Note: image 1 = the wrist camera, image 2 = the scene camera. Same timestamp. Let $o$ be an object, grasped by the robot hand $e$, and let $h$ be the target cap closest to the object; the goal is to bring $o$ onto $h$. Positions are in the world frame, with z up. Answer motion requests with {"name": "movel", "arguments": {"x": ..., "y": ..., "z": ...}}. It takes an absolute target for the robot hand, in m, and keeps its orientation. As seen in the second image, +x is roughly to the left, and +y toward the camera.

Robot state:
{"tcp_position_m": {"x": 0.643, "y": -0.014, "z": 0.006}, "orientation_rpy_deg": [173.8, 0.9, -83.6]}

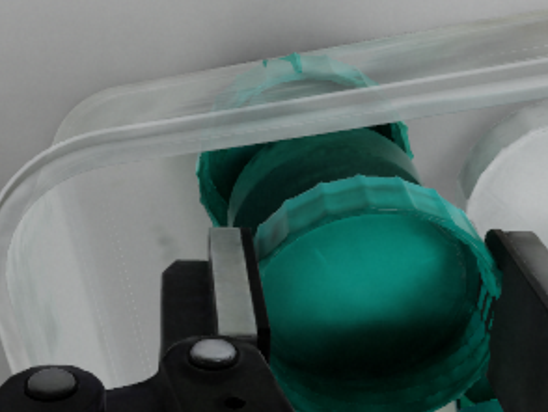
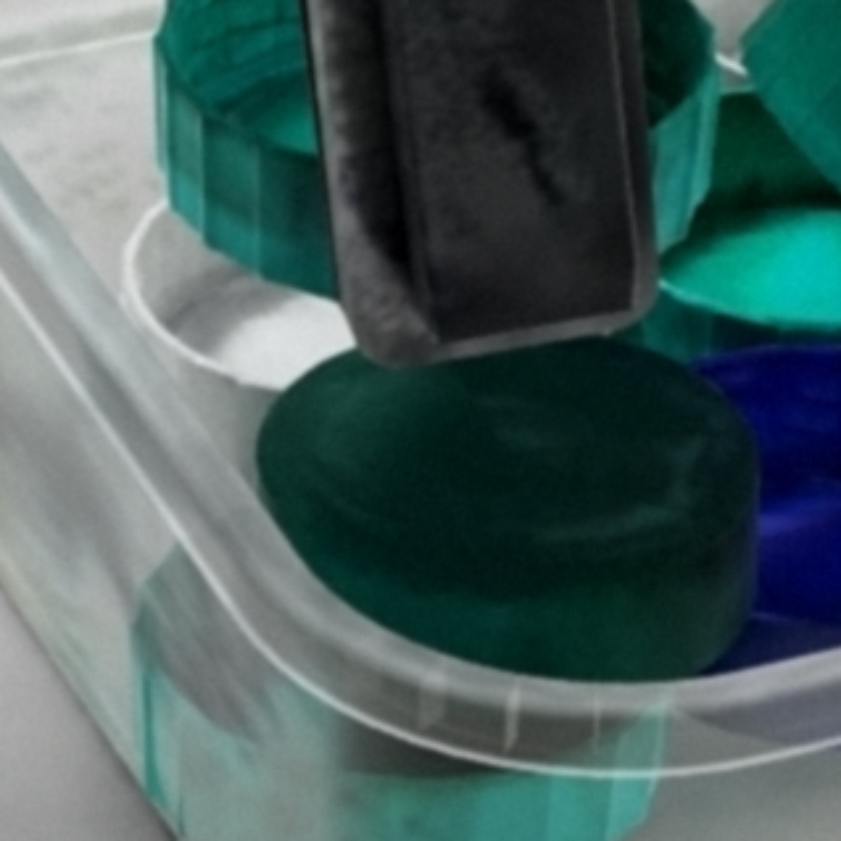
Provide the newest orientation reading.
[173.8, 0.9, -83.6]
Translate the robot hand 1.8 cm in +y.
{"name": "movel", "arguments": {"x": 0.643, "y": 0.004, "z": 0.006}}
